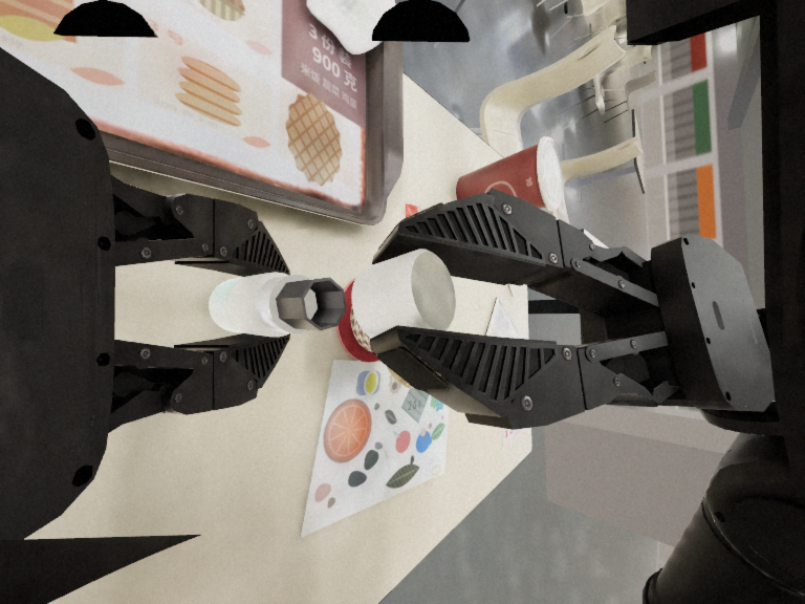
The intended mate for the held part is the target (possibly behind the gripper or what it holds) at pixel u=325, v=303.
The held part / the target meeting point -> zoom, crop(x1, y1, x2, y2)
crop(230, 210, 450, 430)
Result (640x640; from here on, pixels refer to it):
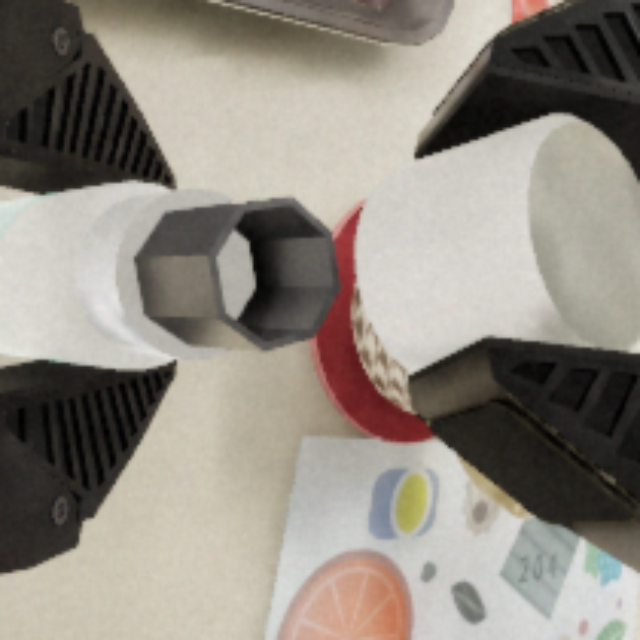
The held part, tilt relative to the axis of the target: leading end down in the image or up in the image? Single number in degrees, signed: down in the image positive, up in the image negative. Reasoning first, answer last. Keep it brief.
Leading end at [439, 272]
20 mm back along its center line: [559, 244]
If it were straight, that would be at [556, 270]
The difference has a component of 25.8 px up in the image
At about 8.26 px/mm, that's 25.8 / 8.26 = 3.1 mm
Its rear end leans asin(3.1 / 20) = 9° that way, so its leading end points down in the image
Answer: 9
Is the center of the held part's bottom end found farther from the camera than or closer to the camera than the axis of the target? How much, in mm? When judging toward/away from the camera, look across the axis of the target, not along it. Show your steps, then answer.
Leading end at [439, 272], target at [278, 272]
Gap along the axis ≈ 33.7 mm
Pushed straight on, it lands at [292, 274]
Its miss has a component of 13.2 px farther from the camera
Scale that way ≈ 5.31 px/mm
Offset = 13.2 / 5.31 = 2.5 mm
Answer: 2.5 mm farther
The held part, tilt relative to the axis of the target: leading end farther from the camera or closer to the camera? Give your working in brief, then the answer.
Leading end at [439, 272]
20 mm back along its center line: [559, 244]
If it were straight, that would be at [556, 270]
The difference has a component of 5.8 px farther from the camera
At about 5.1 px/mm, that's 5.8 / 5.1 = 1.1 mm
Its rear end leans asin(1.1 / 20) = 3° that way, so its leading end points closer to the camera
Answer: Closer
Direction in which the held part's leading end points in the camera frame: [-0.77, 0.17, 0.61]
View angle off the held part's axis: 48°
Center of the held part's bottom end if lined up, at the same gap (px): [426, 269]
